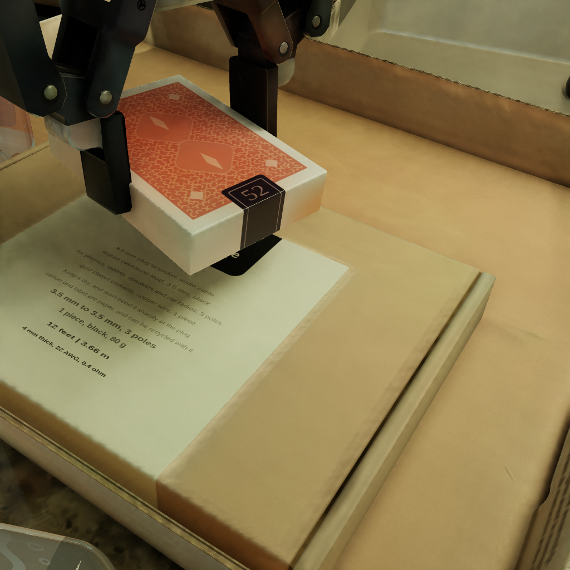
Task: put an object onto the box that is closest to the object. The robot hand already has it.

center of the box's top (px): (167, 265)
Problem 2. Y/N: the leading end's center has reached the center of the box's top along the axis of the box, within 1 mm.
no
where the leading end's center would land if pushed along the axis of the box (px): (185, 242)
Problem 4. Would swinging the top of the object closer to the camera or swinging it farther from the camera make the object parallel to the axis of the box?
farther
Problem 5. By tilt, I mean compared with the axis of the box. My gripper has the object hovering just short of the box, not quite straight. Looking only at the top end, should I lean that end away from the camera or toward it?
Away from the camera.
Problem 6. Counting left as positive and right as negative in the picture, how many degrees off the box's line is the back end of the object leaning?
-3°
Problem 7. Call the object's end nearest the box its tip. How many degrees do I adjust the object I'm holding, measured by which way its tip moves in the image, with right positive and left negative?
3°
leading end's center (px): (183, 181)
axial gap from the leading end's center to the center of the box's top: 31.2 mm
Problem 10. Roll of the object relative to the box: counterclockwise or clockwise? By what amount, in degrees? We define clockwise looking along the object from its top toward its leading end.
14° clockwise
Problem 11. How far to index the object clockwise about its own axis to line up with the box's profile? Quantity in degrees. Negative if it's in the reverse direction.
-14
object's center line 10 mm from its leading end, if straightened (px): (182, 159)
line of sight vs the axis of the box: 51°
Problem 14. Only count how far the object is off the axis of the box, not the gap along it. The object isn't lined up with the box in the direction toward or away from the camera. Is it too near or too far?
Too far
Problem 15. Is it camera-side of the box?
No.
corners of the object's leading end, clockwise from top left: (49, 152), (178, 110), (320, 210), (189, 277)
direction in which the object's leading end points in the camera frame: [-0.12, 0.72, 0.68]
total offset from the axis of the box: 17.1 mm
